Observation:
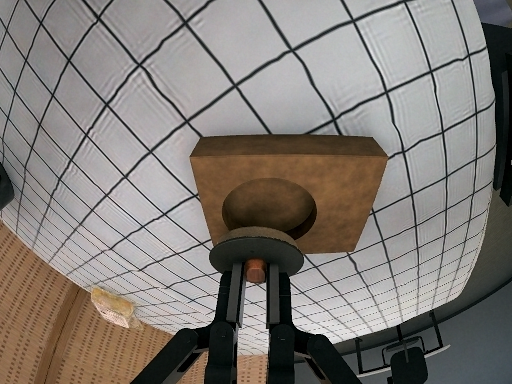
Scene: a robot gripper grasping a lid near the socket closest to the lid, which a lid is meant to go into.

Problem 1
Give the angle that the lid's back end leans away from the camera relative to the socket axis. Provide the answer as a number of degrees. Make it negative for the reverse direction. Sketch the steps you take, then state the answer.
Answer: If it were straight, the lid would be seen about 54° from end-on
It's seen about 59° from end-on
Its back end leans 59 - 54 = 5° further from the camera, so its leading end points nearer to the camera
=> 5
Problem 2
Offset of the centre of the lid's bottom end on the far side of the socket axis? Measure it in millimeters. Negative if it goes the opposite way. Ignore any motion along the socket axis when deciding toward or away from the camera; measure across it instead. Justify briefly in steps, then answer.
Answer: Leading end at (256, 249), socket at (269, 216)
Gap along the axis ≈ 13.8 mm
Pushed straight in, it lands at (257, 233)
Its miss has a component of 17.2 px further from the camera
Scale that way ≈ 1.0 px/mm
Offset = 17.2 / 1.0 = 17.2 mm
=> 17.2
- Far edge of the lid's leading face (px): (257, 267)
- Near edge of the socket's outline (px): (271, 177)
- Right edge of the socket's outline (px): (316, 217)
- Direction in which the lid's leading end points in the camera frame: [0.04, -0.70, 0.71]
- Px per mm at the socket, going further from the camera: 1.1
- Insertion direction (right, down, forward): [0.05, -0.63, 0.77]
